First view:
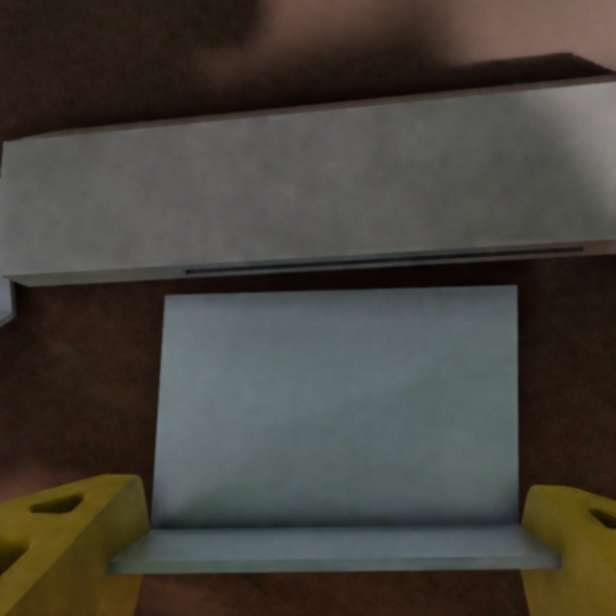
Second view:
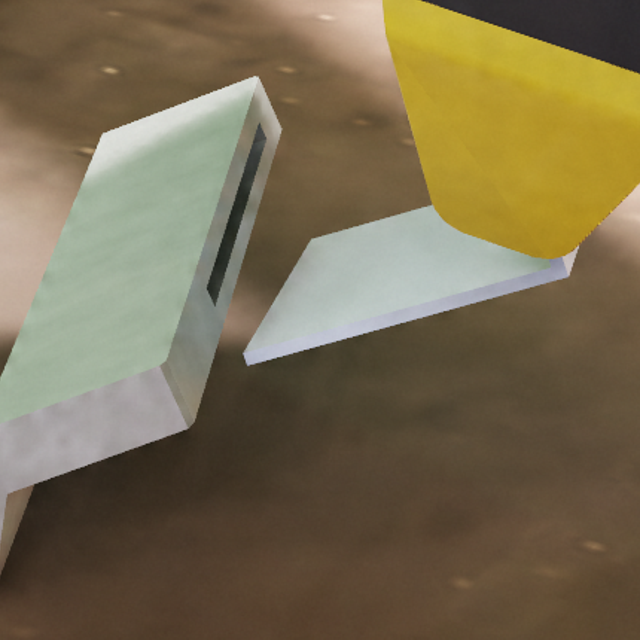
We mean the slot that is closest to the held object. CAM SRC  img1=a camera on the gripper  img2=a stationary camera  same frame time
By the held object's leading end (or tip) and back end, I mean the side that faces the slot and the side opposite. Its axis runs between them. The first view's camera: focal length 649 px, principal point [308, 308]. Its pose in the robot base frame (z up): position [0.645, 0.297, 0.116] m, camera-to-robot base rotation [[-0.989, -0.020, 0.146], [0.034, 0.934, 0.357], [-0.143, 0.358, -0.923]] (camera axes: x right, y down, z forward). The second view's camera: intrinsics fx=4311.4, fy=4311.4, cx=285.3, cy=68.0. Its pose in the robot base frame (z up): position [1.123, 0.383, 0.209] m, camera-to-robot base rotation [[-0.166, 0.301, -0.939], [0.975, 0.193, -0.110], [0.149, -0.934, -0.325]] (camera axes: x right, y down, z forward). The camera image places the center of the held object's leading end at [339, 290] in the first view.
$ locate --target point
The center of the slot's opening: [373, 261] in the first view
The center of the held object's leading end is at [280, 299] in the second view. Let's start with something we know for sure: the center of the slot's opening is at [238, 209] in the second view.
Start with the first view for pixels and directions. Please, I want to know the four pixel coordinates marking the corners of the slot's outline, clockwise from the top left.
[179, 270], [587, 246], [583, 251], [185, 274]
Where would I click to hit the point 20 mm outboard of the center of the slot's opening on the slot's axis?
[378, 402]
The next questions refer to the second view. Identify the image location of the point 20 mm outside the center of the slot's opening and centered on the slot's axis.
[393, 151]
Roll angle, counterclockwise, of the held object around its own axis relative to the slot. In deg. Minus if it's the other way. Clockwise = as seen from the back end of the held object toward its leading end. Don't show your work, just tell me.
-7.7
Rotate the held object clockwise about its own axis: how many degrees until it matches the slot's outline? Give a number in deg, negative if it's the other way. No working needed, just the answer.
-7.7
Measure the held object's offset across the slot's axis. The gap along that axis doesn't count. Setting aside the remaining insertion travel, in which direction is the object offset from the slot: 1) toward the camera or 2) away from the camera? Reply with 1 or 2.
1
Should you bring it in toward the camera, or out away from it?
Out away from it
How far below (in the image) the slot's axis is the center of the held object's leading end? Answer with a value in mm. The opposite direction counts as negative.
11.6
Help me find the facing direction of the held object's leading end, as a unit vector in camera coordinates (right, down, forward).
[-0.94, 0.28, 0.19]
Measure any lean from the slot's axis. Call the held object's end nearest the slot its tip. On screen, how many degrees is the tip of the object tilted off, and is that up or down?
3.7°, up
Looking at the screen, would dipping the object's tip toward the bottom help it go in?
Yes
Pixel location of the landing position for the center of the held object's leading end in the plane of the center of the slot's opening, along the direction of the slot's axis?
[266, 304]
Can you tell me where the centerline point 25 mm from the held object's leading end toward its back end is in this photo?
[482, 240]
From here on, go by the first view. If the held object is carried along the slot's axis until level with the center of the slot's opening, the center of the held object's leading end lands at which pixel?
[338, 279]
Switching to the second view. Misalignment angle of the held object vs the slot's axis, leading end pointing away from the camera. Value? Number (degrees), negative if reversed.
-1.1
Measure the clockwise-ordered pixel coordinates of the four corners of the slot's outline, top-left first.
[259, 121], [266, 138], [214, 306], [206, 288]
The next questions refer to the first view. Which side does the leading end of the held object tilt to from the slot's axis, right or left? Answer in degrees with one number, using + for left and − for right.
0.3
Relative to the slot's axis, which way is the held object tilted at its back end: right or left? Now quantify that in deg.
right, 0.3°
